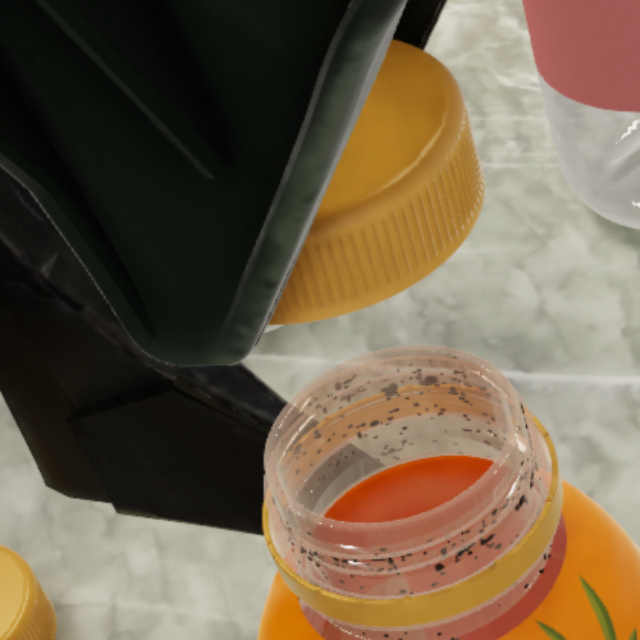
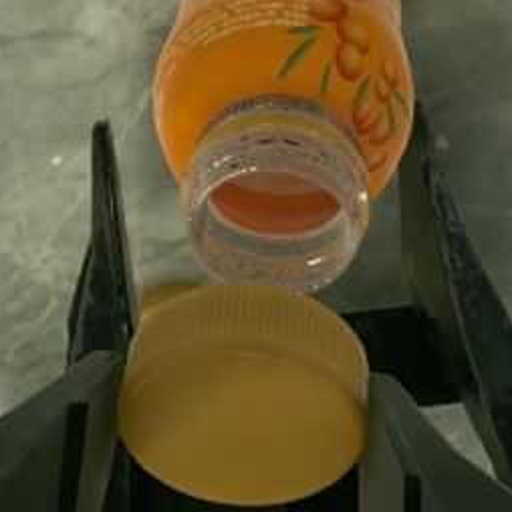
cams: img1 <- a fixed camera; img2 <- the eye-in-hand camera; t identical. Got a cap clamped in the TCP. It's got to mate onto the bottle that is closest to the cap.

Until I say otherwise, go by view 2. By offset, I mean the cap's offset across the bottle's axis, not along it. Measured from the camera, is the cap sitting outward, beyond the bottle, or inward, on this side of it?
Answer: Outward
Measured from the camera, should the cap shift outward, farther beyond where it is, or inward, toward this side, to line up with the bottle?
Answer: Inward
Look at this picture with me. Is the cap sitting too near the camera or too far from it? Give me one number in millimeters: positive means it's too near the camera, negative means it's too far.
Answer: -2 mm
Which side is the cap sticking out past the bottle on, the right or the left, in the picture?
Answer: left
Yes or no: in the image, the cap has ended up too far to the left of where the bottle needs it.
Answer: Yes
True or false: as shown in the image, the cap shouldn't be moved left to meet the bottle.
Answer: True
